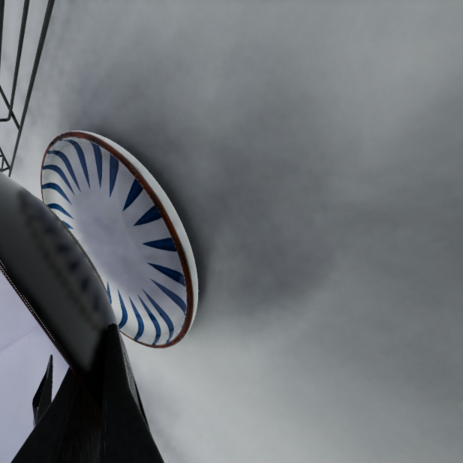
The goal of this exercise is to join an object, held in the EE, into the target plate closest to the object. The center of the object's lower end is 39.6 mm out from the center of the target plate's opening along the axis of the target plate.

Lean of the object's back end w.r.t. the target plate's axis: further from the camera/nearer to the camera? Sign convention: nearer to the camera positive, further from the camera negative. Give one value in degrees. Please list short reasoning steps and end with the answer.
If it were straight, the object would be seen about 73° from end-on
It's seen about 77° from end-on
Its back end leans 77 - 73 = 4° further from the camera, so its leading end points nearer to the camera
So: -4
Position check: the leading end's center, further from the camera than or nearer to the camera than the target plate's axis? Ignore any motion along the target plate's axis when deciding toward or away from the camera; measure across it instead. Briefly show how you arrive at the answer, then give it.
Leading end at (61, 255), target plate at (92, 249)
Gap along the axis ≈ 39.6 mm
Pushed straight in, it lands at (103, 233)
Its miss has a component of 17.2 px nearer to the camera
Scale that way ≈ 0.52 px/mm
Offset = 17.2 / 0.52 = 33.1 mm
So: Nearer
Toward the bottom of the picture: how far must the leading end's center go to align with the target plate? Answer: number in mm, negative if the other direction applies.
7.0
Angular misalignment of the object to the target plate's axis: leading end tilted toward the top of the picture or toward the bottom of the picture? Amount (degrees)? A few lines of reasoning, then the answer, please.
Leading end at (61, 255)
30 mm back along its center line: (26, 280)
If it were straight, that would be at (23, 275)
The difference has a component of 6.2 px toward the bottom of the picture
At about 1.47 px/mm, that's 6.2 / 1.47 = 4.2 mm
Its back end leans asin(4.2 / 30) = 8° that way, so its leading end points toward the top of the picture
So: Up, 8°
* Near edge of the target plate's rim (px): (160, 216)
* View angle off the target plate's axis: 65°
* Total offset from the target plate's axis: 33.6 mm
